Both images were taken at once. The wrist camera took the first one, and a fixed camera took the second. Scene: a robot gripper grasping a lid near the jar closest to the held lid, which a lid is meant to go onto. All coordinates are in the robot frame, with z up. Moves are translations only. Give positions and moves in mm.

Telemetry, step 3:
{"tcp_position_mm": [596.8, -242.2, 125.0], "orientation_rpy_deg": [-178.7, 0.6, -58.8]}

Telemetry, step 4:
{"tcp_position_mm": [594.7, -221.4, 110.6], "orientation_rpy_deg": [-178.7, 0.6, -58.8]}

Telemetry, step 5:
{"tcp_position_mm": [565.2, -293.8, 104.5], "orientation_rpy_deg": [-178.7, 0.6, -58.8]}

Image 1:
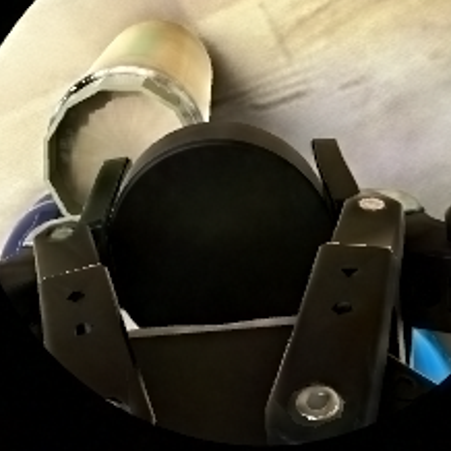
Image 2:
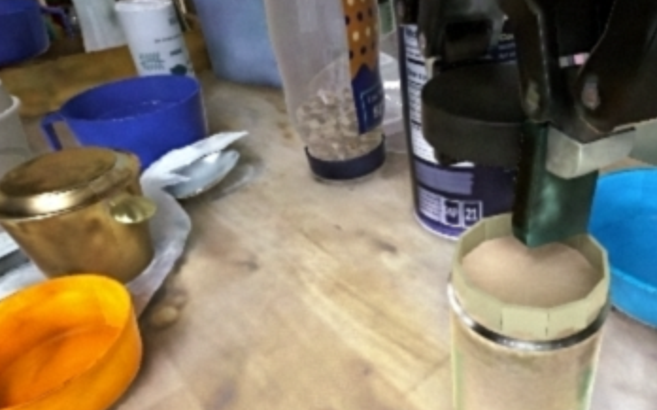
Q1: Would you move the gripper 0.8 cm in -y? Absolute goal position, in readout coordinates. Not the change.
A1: [565.2, -301.8, 104.5]
